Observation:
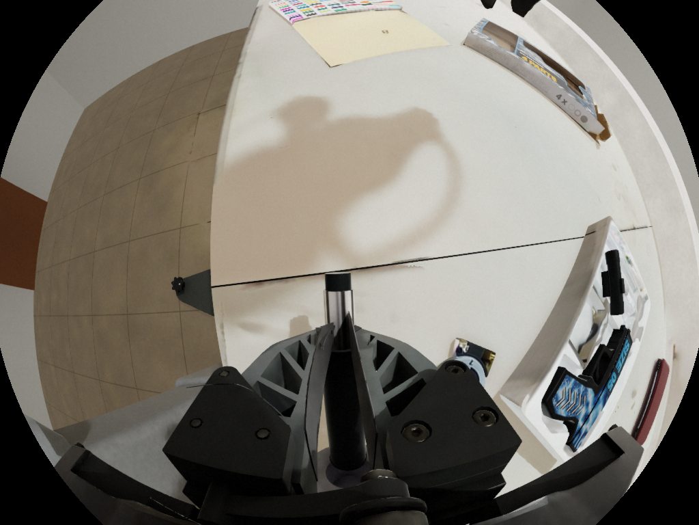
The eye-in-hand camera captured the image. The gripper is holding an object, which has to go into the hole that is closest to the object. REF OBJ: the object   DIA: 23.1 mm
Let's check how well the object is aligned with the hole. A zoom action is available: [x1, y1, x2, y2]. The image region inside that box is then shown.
[260, 315, 470, 525]
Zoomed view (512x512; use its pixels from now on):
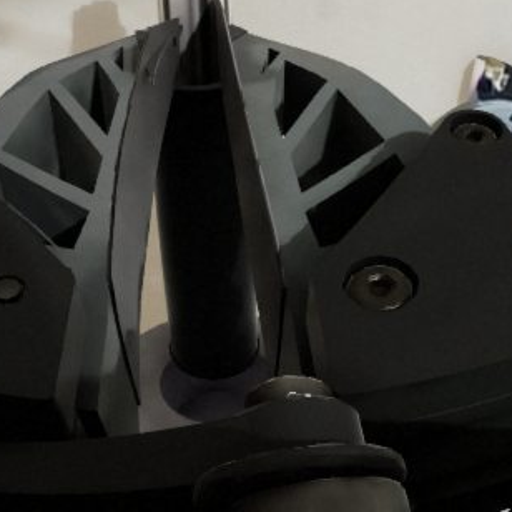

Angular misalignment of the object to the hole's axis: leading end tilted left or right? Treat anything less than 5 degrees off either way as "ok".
ok

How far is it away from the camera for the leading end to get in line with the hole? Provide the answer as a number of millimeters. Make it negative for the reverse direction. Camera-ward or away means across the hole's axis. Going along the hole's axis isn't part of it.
-11

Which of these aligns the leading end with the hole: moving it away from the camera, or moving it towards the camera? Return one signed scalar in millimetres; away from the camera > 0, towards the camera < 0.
-11

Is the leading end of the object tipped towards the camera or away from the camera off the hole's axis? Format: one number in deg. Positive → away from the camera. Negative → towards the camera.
-1.9

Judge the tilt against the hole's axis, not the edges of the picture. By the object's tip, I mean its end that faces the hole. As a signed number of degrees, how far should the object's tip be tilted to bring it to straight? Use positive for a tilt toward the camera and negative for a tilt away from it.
-1.9°
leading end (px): [214, 349]
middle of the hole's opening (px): [217, 381]
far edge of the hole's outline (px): [214, 343]
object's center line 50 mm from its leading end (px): [204, 199]
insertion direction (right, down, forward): [0.04, 1.00, 0.05]

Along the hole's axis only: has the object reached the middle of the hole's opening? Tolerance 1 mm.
yes
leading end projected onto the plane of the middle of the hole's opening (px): [214, 351]
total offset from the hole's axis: 11 mm
